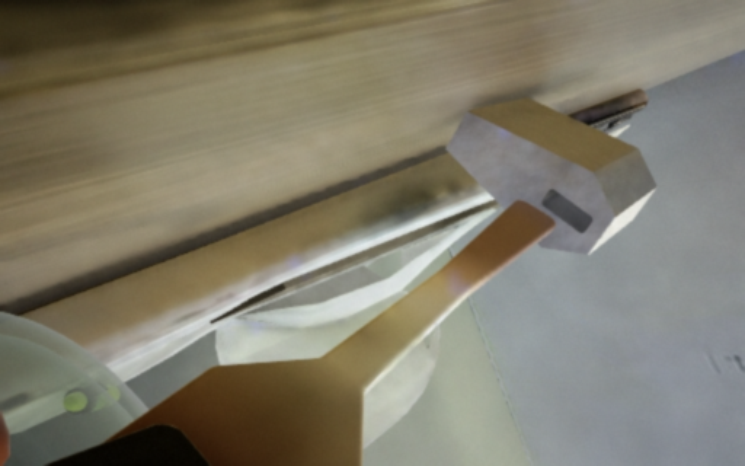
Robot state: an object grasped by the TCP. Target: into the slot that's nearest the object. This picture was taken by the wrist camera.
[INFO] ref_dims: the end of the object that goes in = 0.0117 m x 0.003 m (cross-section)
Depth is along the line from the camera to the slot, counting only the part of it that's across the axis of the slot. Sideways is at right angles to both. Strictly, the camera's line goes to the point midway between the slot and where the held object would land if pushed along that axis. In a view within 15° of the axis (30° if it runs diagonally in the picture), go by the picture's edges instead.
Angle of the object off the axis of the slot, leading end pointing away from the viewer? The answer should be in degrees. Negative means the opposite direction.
3
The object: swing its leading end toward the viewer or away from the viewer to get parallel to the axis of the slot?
Toward
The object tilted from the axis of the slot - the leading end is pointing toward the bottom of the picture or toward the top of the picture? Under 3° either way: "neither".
Up
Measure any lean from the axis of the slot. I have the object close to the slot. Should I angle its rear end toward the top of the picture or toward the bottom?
Top
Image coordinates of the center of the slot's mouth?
(566, 211)
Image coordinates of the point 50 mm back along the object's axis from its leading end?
(468, 270)
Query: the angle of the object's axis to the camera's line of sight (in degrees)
20°
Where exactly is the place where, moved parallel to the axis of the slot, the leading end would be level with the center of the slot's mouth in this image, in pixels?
(560, 200)
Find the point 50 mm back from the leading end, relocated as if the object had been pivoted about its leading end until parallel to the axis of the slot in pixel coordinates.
(448, 262)
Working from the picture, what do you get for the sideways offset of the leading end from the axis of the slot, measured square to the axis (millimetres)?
3.3 mm
